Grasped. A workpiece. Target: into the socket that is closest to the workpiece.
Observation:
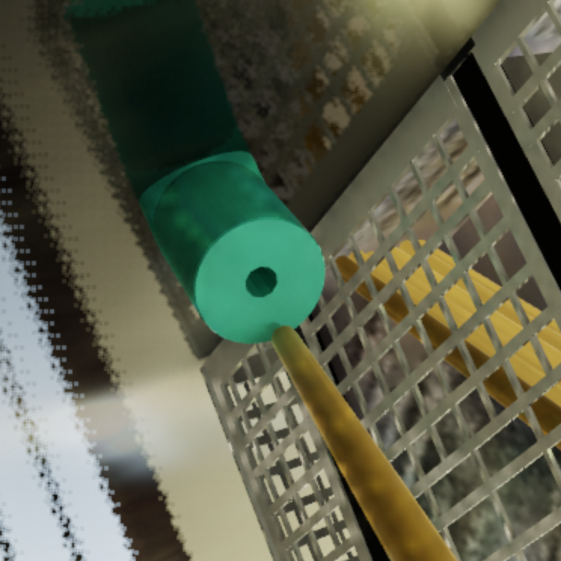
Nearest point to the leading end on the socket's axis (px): (267, 290)
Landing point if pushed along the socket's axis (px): (277, 328)
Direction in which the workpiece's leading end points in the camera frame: [-0.33, -0.12, 0.94]

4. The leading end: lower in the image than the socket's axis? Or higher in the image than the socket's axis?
Lower

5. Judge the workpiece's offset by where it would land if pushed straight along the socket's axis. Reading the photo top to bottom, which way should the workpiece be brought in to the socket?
Toward the top

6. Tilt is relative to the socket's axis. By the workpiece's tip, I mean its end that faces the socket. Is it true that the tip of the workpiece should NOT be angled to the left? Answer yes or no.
no
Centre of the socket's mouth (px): (261, 282)
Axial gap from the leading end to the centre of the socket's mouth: 4 mm

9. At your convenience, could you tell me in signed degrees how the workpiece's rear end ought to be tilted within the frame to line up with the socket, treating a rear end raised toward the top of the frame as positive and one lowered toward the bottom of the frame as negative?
-8.9°

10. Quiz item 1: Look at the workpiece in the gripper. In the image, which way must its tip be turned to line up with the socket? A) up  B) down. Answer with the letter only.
A

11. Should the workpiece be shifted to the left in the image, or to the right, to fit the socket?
It should be shifted to the left.

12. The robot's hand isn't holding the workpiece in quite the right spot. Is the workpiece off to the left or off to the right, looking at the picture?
It's off to the right.
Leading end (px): (283, 336)
